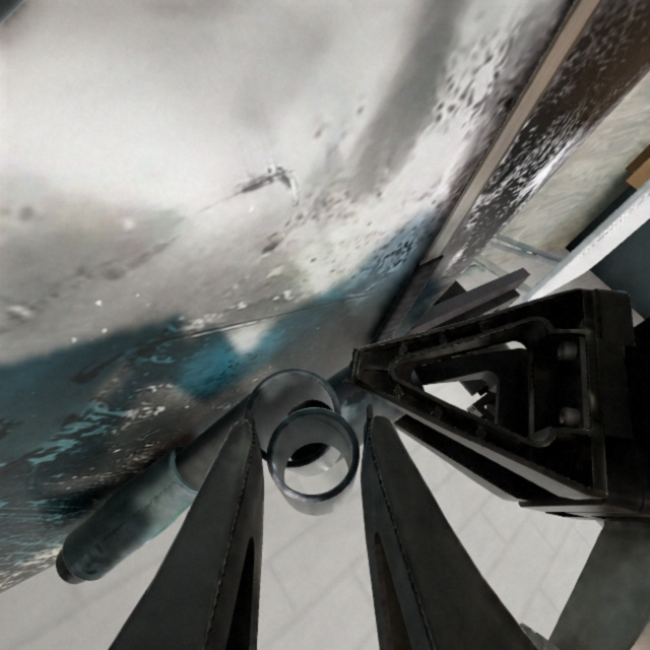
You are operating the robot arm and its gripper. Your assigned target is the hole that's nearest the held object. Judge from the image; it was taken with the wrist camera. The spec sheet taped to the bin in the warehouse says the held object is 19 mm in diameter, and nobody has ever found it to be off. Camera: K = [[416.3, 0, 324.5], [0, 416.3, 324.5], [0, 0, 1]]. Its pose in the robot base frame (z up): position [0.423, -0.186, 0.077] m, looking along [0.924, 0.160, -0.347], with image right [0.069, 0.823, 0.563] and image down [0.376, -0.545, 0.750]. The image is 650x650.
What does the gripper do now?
Swing the held object's tail end 3 degrees to the left and 8 degrees toward the bottom of the picture, pivoting on its leading end. Shift the held object 0.0077 m to the left and 0.0161 m toward the top of the picture. Then guide it straight in.
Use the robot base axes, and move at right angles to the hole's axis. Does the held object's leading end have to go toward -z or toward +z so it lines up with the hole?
-z
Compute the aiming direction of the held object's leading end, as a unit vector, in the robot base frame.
[0.99, -0.13, 0.09]
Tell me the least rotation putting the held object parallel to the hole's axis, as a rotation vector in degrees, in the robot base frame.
[0, 5, 7]
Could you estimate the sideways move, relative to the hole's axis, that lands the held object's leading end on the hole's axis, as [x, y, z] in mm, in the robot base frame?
[0.2, 2.7, -17.6]
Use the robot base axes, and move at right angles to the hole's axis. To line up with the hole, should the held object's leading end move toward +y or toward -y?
+y
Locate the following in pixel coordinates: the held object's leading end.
(316, 475)
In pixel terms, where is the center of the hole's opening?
(291, 415)
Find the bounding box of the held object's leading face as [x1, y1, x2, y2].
[279, 437, 354, 516]
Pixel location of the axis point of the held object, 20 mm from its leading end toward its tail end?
(313, 456)
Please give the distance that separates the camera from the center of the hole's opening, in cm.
12.0 cm
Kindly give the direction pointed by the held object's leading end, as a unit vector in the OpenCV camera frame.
[0.01, 0.51, 0.86]
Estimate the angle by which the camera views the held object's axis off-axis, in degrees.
11 degrees
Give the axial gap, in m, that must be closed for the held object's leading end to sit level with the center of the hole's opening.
Hard to tell from nearly end-on: roughly 0.0000 to 0.0130 m. A side view would settle it.
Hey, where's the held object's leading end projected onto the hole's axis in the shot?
(288, 411)
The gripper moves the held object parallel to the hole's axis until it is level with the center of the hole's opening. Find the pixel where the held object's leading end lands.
(318, 476)
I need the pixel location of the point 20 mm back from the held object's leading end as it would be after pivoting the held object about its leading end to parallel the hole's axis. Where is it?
(307, 470)
